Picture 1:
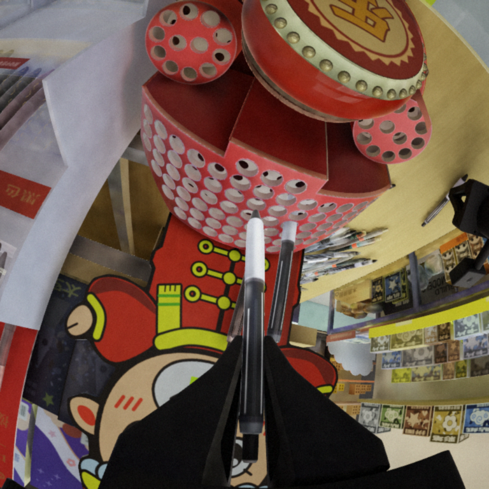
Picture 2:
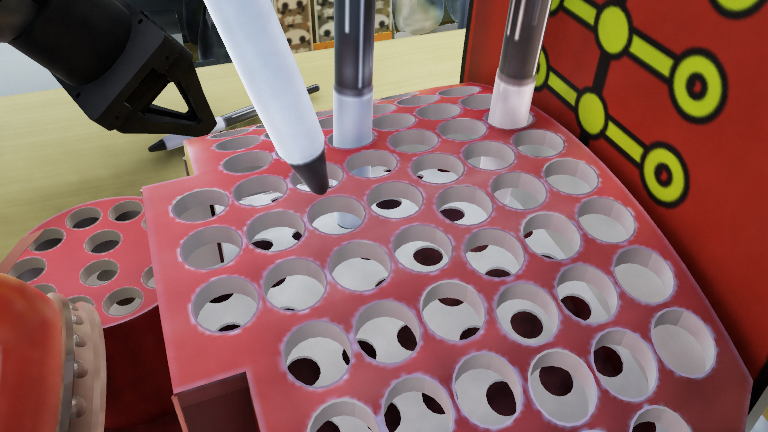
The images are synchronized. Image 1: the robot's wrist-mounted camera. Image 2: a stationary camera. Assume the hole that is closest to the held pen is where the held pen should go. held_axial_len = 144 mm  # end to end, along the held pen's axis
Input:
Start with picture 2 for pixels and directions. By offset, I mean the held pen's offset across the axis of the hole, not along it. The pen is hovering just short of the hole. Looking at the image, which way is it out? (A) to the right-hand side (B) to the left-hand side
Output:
B

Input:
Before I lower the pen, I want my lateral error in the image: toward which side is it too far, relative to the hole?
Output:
The left.

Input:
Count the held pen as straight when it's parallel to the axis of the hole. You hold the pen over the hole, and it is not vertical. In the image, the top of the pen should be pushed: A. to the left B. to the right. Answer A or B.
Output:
B

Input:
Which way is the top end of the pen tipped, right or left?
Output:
It's tipped left.

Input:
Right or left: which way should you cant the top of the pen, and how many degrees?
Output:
Right, 16 degrees

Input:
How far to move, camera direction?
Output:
0.9 mm away from the camera.

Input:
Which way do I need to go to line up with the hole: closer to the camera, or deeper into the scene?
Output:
Deeper into the scene.

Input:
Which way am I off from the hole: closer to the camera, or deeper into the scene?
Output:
Closer to the camera.
